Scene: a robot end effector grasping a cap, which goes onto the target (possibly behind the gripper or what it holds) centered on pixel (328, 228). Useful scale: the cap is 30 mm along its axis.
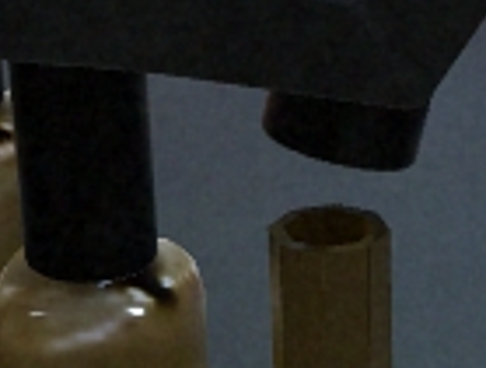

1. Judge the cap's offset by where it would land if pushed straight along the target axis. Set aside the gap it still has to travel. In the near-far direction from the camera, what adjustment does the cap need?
Move it nearer the camera.
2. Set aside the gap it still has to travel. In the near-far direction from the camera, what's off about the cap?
It's too far from the camera.
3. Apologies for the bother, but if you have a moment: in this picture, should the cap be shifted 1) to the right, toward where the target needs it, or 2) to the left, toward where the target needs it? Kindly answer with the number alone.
2
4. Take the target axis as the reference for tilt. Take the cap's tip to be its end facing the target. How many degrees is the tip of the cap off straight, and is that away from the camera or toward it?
8.4°, toward the camera
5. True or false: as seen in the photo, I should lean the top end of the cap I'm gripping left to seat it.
True
